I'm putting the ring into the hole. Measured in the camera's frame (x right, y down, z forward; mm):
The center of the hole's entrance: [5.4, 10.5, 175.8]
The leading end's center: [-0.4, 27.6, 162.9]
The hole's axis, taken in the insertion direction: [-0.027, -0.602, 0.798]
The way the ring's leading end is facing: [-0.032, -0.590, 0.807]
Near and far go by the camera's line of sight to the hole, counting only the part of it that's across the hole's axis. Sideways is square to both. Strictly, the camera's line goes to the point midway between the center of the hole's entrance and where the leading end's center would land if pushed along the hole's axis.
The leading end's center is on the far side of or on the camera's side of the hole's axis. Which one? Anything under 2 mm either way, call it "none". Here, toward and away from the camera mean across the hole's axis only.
Far side
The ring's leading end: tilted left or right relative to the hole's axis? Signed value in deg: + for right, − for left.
0
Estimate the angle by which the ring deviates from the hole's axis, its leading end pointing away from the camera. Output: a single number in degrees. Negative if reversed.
1
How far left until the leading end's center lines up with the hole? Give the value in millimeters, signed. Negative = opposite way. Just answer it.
-6.7
